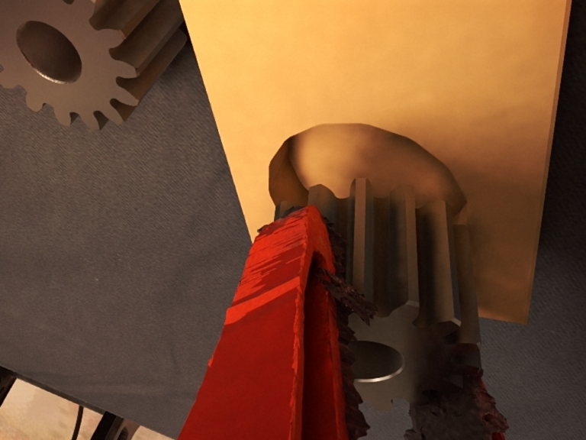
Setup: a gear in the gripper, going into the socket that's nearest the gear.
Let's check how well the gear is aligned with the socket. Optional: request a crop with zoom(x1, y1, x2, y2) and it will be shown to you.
zoom(210, 70, 570, 430)
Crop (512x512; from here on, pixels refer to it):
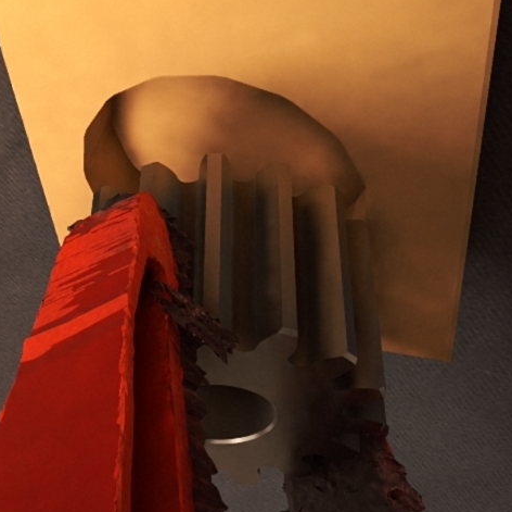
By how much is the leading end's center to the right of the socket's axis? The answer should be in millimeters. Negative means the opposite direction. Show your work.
Leading end at (218, 253), socket at (218, 190)
Gap along the axis ≈ 11.3 mm
Pushed straight in, it lands at (237, 198)
Its miss has a component of 20.4 px to the right
Scale that way ≈ 6.68 px/mm
Offset = 20.4 / 6.68 = 3.1 mm
So: 3.1
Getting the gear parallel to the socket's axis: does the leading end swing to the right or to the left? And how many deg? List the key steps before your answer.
Leading end at (218, 253)
20 mm back along its center line: (215, 376)
If it were straight, that would be at (178, 366)
The difference has a component of 38.7 px to the right
At about 7.77 px/mm, that's 38.7 / 7.77 = 5.0 mm
Its tail end leans asin(5.0 / 20) = 14° that way, so its leading end points to the left
So: 14° right
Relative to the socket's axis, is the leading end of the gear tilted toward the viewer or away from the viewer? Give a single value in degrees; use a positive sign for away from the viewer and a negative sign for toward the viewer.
0
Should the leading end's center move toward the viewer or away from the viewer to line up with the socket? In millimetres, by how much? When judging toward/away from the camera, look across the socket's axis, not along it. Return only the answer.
0.1 mm toward
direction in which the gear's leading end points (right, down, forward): [0.08, -0.77, 0.63]
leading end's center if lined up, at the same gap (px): (198, 245)
